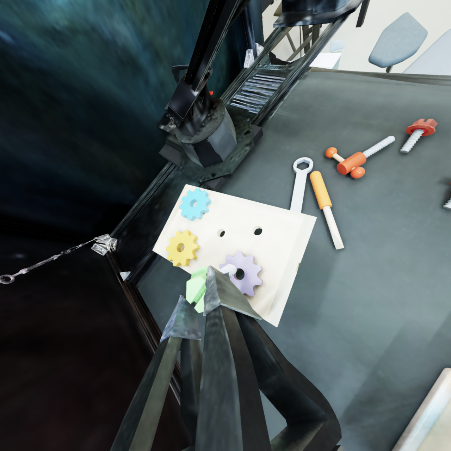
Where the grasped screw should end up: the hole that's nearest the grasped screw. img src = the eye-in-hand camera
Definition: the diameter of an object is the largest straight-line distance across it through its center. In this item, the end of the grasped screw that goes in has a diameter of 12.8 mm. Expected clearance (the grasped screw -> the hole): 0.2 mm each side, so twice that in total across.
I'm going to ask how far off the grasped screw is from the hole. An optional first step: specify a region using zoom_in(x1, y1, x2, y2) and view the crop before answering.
zoom_in(190, 210, 290, 310)
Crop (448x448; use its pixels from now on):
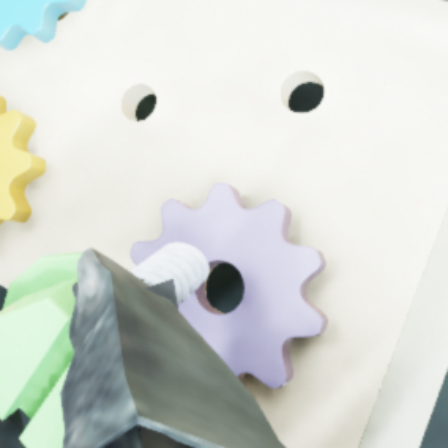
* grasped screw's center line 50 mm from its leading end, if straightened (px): (91, 249)
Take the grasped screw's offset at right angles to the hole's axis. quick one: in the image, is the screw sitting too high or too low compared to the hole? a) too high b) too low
a
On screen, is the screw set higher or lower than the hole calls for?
higher
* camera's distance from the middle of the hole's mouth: 18.6 cm
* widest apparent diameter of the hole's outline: 54 px
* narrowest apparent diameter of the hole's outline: 49 px
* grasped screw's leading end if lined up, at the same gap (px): (195, 285)
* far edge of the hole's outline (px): (194, 284)
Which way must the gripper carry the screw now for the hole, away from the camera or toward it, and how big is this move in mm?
Toward the camera, 2.2 mm.
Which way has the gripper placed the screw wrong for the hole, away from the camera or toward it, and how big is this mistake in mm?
Away from the camera, 2.2 mm.
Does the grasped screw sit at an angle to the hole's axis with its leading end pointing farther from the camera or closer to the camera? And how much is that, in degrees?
closer, 2.3 degrees
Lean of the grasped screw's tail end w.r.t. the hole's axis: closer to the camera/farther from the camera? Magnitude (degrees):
farther, 2.3 degrees
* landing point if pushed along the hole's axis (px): (212, 266)
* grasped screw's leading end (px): (188, 263)
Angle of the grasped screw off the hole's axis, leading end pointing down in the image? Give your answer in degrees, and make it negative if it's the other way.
-20.8
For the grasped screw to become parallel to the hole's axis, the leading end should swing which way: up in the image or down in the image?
down
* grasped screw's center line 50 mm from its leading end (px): (77, 356)
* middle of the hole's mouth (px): (218, 287)
